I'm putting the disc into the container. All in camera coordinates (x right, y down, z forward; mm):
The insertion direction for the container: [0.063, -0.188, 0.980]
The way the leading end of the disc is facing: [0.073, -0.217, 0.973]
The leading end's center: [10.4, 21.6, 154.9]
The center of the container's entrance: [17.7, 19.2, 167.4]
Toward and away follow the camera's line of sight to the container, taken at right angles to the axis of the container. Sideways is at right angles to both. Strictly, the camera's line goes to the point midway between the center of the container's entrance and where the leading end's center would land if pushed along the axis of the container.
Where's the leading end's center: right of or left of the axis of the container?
Left
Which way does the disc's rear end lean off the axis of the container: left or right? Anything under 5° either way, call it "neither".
neither
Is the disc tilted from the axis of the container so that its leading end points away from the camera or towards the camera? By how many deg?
Towards, 2°
